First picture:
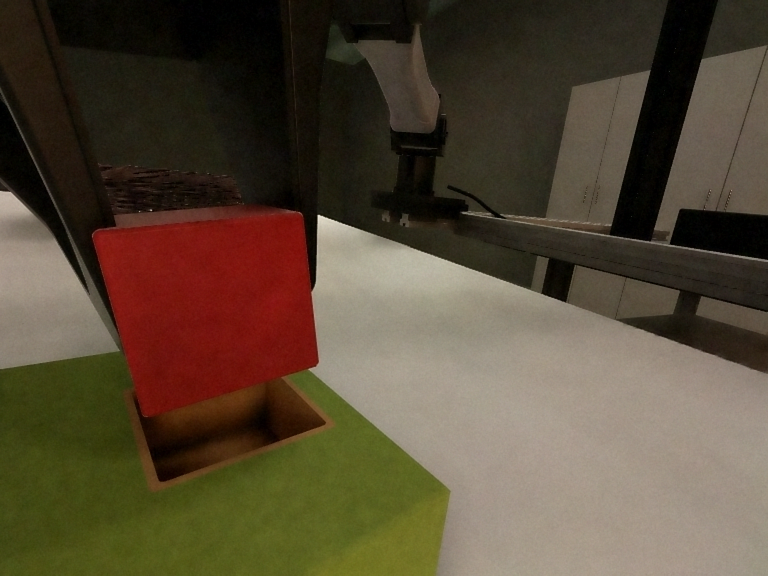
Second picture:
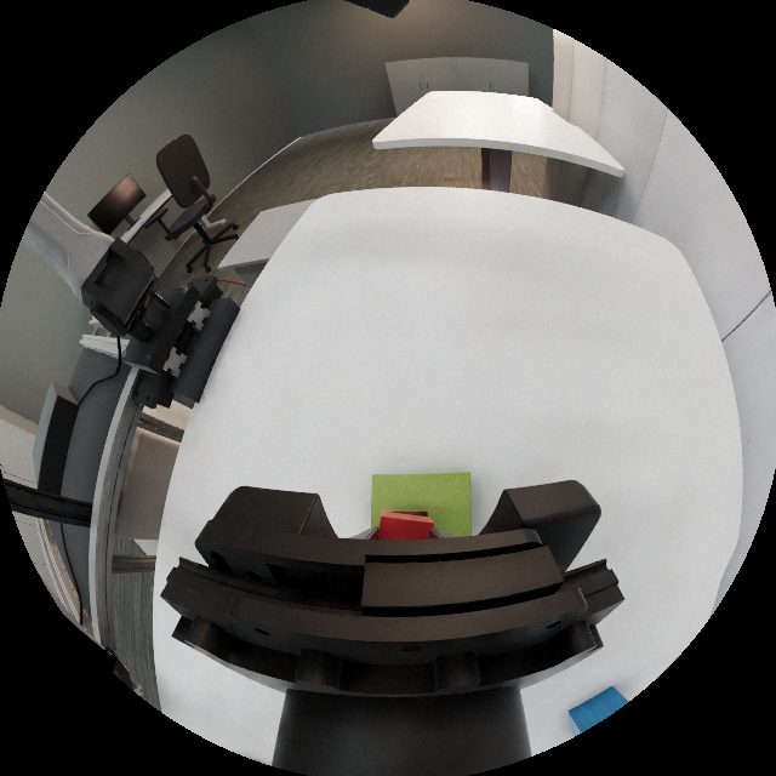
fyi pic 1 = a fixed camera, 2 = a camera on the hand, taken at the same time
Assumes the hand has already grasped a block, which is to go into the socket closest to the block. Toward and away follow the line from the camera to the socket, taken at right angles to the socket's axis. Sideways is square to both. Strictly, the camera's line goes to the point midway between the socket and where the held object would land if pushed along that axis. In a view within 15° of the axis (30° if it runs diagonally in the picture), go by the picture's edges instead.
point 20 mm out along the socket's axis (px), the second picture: [400, 538]
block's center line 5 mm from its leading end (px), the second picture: [402, 538]

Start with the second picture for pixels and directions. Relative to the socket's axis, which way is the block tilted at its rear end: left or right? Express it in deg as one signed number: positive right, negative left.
8.2

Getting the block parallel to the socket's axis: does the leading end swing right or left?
right
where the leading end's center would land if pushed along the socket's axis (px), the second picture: [405, 534]

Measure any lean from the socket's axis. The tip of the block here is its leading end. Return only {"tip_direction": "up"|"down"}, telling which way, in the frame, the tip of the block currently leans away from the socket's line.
{"tip_direction": "up"}

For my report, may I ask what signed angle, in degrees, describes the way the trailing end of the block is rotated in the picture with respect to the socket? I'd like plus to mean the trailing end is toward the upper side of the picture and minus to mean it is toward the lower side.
-3.3°
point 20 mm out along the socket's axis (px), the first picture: [227, 316]
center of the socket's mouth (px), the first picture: [226, 407]
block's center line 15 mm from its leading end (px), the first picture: [213, 286]
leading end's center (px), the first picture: [226, 357]

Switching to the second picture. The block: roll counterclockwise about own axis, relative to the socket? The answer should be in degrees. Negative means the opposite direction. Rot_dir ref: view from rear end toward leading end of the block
-8.1
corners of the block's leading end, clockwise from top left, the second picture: [383, 510], [429, 516], [421, 561], [376, 555]
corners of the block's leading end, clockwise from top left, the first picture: [143, 349], [275, 319], [320, 366], [143, 421]
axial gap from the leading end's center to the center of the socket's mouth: 11.1 mm
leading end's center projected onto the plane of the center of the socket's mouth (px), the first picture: [226, 406]

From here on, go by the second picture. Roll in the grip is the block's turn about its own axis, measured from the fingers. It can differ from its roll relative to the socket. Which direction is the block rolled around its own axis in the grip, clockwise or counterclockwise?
clockwise
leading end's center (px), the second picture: [402, 536]
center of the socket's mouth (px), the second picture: [404, 533]
